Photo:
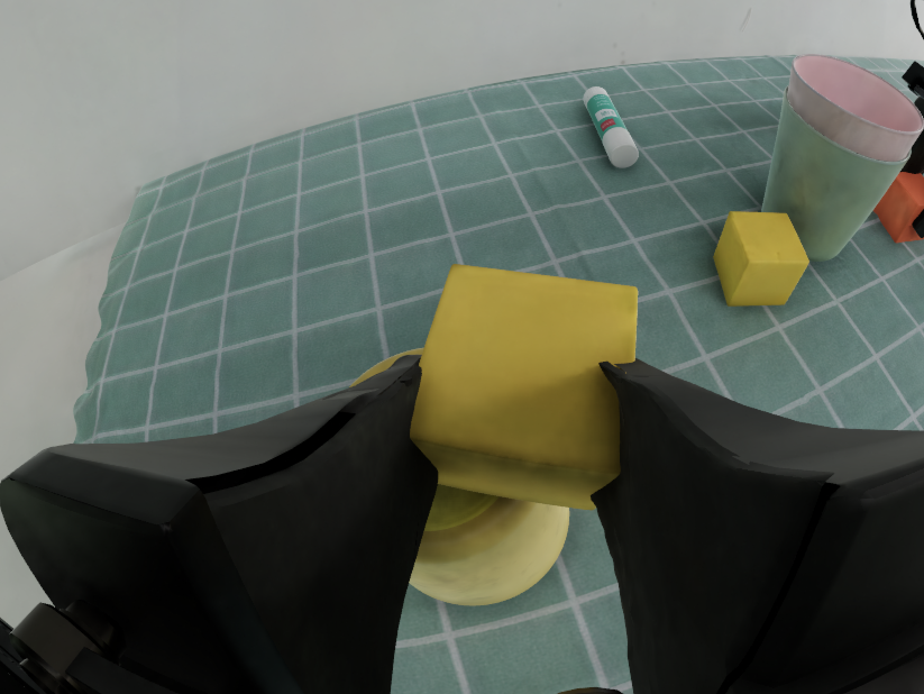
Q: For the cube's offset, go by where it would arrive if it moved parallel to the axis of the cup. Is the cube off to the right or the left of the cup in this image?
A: The right
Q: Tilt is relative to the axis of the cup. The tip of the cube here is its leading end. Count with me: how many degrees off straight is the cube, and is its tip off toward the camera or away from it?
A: 3 degrees, away from the camera.
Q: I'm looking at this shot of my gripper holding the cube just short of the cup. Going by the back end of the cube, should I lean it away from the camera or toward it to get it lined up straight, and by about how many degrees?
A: Away from the camera, 3°
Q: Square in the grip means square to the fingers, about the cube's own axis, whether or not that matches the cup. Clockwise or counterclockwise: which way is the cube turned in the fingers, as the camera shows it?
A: clockwise
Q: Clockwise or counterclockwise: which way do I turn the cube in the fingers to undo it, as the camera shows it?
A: counterclockwise
